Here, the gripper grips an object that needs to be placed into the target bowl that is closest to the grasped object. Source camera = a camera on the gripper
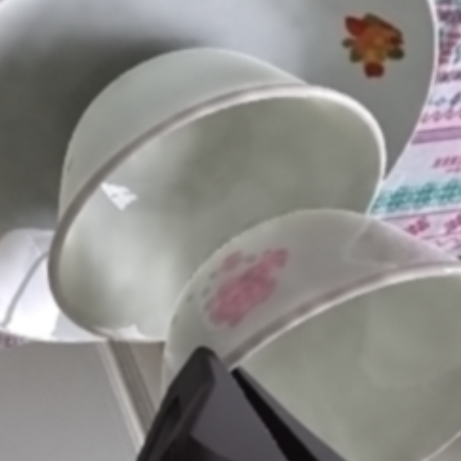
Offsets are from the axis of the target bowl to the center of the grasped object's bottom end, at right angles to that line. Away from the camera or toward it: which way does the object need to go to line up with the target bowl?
toward
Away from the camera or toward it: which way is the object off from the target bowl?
away
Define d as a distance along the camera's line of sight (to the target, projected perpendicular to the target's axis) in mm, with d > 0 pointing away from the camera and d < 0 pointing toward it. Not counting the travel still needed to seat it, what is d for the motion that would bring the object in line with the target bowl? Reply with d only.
-15
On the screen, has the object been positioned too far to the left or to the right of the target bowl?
It has been positioned too far to the right.
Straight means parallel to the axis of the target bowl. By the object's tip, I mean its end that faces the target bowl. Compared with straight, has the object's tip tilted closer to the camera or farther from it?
Farther from the camera.
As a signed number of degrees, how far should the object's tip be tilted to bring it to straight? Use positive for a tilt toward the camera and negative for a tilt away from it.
+7°
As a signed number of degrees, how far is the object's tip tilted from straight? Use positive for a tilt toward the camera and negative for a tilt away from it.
-7°
